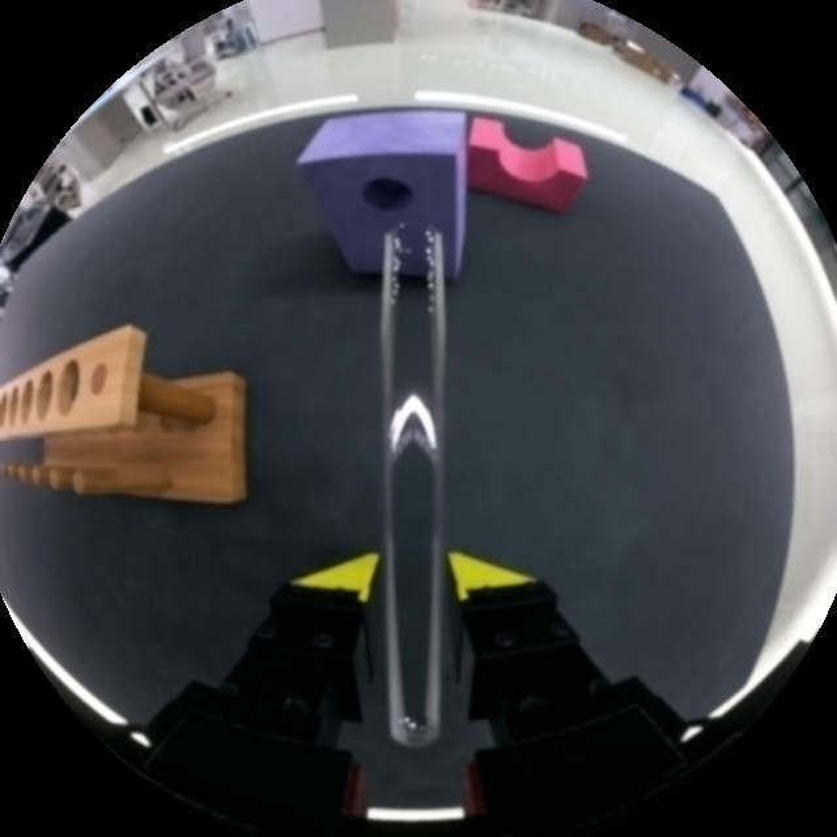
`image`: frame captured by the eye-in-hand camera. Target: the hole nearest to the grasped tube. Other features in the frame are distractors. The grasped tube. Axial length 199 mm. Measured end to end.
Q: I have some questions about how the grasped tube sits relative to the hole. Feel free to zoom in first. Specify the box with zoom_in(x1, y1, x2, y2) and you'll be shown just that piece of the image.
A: zoom_in(230, 120, 520, 410)
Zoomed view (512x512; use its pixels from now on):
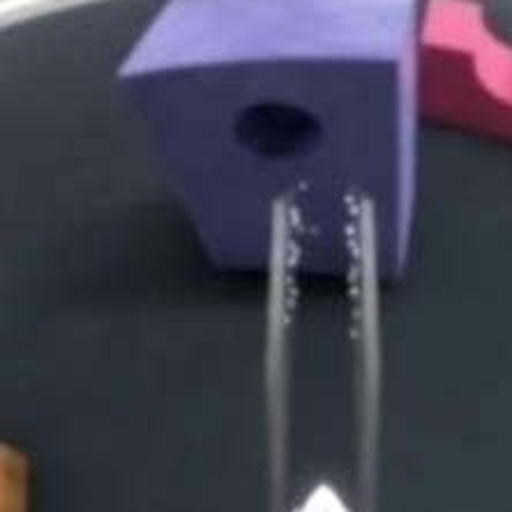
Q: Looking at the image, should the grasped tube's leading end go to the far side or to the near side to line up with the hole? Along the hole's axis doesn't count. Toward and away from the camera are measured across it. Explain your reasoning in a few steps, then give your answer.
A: Leading end at (323, 206), hole at (277, 131)
Gap along the axis ≈ 17.0 mm
Pushed straight in, it lands at (336, 155)
Its miss has a component of 8.3 px to the far side
Scale that way ≈ 2.96 px/mm
Offset = 8.3 / 2.96 = 2.8 mm
Final answer: Near side
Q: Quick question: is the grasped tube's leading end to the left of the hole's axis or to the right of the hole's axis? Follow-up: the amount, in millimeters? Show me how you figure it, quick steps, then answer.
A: Leading end at (323, 206), hole at (277, 131)
Gap along the axis ≈ 17.0 mm
Pushed straight in, it lands at (336, 155)
Its miss has a component of 63.5 px right
Scale that way ≈ 4.38 px/mm
Offset = 63.5 / 4.38 = 14.5 mm
Final answer: 14.5 mm right
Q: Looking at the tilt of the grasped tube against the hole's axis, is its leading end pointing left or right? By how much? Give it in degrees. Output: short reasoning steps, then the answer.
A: Leading end at (323, 206)
50 mm back along its center line: (322, 421)
If it were straight, that would be at (274, 417)
The difference has a component of 46.7 px right
At about 5.5 px/mm, that's 46.7 / 5.5 = 8.5 mm
Its tail end leans asin(8.5 / 50) = 10° that way, so its leading end points left
Final answer: 10 degrees left
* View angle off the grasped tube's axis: 49 degrees
